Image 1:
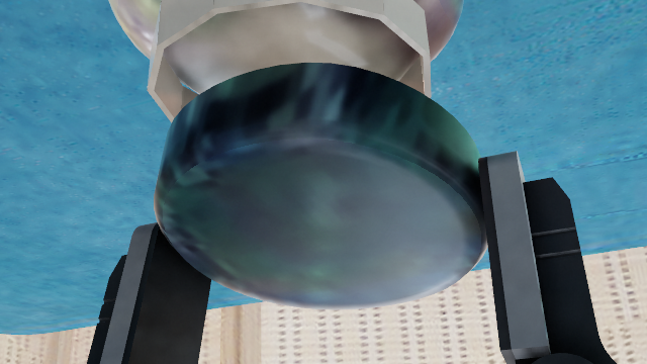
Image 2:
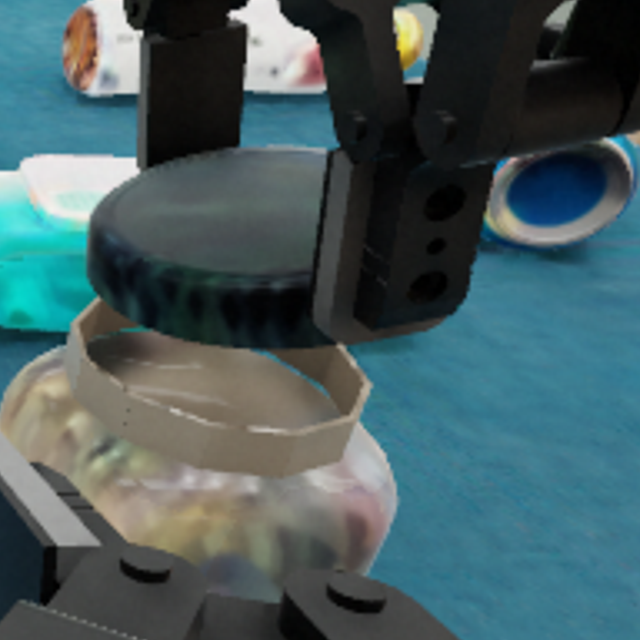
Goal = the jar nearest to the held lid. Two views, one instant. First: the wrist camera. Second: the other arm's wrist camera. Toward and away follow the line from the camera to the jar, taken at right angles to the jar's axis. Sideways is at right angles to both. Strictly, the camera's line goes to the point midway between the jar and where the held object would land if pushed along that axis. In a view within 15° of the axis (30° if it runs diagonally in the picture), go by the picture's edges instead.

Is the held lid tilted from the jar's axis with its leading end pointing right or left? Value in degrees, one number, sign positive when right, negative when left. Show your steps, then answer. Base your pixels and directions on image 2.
Leading end at [248, 265]
10 mm back along its center line: [252, 225]
If it were straight, that would be at [261, 224]
The difference has a component of 8.1 px left
At about 5.25 px/mm, that's 8.1 / 5.25 = 1.5 mm
Its back end leans asin(1.5 / 10) = 9° that way, so its leading end points right
So: 9
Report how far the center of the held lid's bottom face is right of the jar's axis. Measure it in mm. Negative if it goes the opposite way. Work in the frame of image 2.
1.5
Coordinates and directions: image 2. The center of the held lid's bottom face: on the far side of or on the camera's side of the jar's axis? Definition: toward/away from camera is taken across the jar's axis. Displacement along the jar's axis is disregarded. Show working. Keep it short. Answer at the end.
Image 2: leading end at [248, 265], jar at [214, 351]
Image 1: leading end at [325, 180], jar at [292, 94]
Let g be the gap along the axis, d the offset away from image 2's camera, and s the offset to the right in image 2
s ≈ 1.5 mm
In image 2 it looks 20.6 mm out along the axis: 0.88 g + 0.48 d = 20.6
In image 1 it looks 6.7 mm across the axis (right is positive): 0.98 d - 0.18 s = 6.7
Solving: g = 19.5 mm, d = 7.1 mm
So: Far side
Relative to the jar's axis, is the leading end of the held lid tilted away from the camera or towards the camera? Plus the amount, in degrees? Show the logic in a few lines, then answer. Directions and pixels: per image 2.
If it were straight, the held lid would be seen about 66° from end-on
It's seen about 60° from end-on
Its back end leans 66 - 60 = 6° towards the camera, so its leading end points away from the camera
So: Away, 6°
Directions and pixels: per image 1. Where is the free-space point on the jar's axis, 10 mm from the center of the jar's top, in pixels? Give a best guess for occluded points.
[293, 134]
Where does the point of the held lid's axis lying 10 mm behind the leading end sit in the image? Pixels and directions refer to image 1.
[323, 221]
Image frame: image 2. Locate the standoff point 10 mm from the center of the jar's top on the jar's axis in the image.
[225, 314]
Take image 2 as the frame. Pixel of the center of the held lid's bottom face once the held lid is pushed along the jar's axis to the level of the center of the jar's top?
[225, 339]
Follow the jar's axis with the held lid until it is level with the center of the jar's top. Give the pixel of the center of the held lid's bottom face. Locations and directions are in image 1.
[322, 100]
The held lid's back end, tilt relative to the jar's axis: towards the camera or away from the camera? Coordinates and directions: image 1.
Towards
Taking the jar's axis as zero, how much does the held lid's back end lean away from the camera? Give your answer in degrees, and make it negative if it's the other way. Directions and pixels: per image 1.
-10
